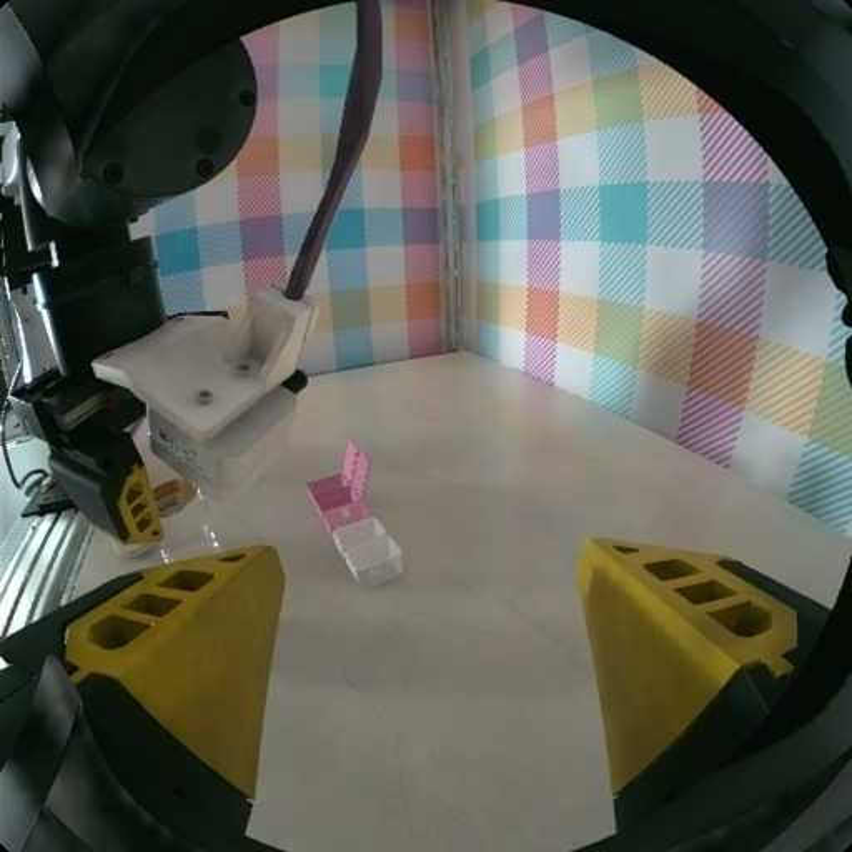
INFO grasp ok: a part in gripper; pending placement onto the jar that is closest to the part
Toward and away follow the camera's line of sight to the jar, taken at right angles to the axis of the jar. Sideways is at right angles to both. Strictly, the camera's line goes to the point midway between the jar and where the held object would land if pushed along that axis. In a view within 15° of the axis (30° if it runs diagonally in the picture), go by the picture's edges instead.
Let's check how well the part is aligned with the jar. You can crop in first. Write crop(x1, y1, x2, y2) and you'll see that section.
crop(110, 450, 280, 620)
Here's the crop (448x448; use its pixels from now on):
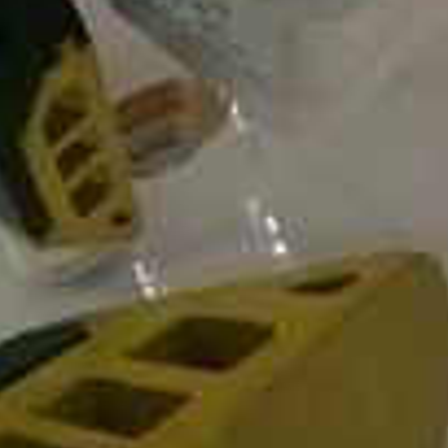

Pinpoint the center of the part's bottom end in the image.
(181, 176)

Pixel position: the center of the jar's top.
(199, 232)

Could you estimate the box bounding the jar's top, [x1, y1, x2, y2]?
[134, 189, 265, 280]

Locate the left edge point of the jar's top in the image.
(134, 259)

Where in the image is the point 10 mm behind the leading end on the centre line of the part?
(165, 141)

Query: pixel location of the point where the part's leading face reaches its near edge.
(203, 225)

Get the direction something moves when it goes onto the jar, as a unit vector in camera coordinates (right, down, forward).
[0.04, 0.91, 0.41]

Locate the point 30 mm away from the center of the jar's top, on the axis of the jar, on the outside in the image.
(154, 122)

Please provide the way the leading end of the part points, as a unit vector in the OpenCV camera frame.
[0.03, 0.86, 0.51]

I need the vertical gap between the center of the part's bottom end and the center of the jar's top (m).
0.0158 m

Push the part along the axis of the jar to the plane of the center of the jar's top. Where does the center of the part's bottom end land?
(205, 232)

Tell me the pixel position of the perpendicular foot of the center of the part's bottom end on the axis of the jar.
(175, 176)

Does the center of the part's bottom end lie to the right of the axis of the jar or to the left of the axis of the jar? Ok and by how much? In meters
right, 0.0014 m

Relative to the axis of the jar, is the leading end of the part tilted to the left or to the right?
right

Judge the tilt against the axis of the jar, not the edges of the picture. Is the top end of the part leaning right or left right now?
Left

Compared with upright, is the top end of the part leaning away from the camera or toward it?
toward

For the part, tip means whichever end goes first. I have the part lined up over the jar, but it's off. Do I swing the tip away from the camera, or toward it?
Toward the camera.
